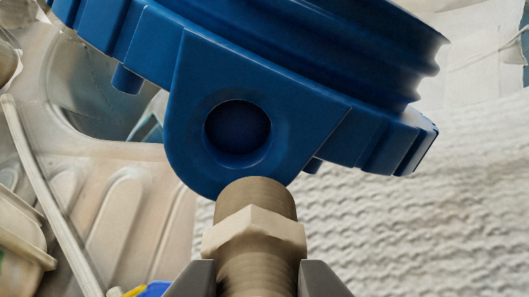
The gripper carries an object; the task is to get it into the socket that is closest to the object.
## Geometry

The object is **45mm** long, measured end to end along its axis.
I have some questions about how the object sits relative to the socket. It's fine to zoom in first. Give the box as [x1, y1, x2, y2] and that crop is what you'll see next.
[130, 7, 420, 297]
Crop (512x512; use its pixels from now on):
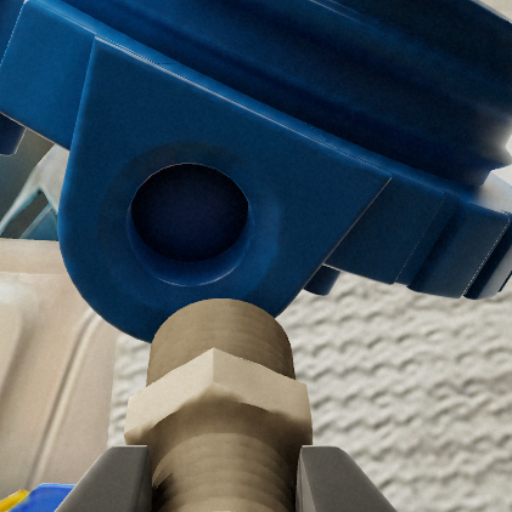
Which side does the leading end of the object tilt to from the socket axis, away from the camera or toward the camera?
toward
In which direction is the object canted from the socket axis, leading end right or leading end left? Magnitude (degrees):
1° right
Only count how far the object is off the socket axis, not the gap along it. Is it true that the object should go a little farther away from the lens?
No
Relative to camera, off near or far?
Far
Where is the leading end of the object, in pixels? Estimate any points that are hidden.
[220, 356]
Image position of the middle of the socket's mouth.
[189, 230]
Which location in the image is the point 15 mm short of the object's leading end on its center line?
[221, 458]
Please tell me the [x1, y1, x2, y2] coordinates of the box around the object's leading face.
[149, 294, 291, 415]
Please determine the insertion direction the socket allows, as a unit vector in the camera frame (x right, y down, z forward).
[-0.04, -0.31, 0.95]
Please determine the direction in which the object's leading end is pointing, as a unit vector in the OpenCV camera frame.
[-0.02, -0.44, 0.90]
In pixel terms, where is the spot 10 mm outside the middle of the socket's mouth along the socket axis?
[188, 261]
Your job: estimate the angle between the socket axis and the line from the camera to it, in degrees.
17
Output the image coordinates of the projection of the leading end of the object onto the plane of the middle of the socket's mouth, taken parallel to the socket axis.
[217, 300]
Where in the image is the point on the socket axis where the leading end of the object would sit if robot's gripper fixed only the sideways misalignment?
[188, 277]
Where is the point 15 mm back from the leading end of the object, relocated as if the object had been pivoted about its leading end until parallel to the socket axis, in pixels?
[225, 437]
